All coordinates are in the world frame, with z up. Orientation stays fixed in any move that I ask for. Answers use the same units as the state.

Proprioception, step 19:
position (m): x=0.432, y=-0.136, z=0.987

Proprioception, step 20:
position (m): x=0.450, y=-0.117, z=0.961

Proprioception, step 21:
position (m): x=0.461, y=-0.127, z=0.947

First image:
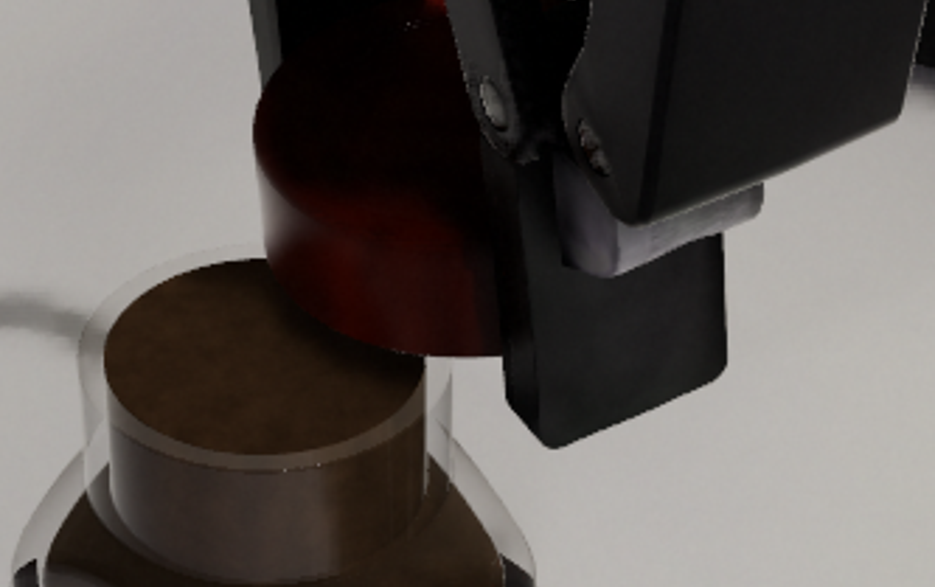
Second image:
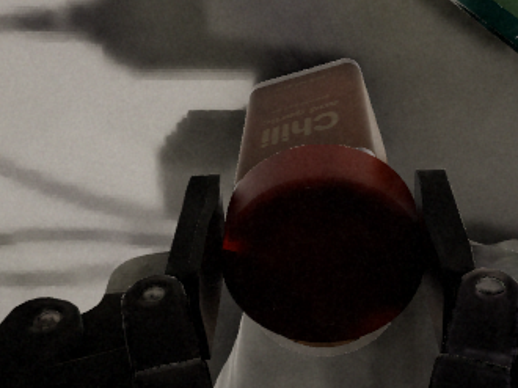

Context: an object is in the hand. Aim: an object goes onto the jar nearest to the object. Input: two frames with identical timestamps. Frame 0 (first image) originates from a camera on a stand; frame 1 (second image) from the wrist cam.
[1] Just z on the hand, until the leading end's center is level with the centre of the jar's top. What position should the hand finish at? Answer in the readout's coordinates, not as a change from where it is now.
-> x=0.461, y=-0.127, z=0.939
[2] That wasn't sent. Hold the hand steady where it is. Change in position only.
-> x=0.000, y=0.000, z=0.000
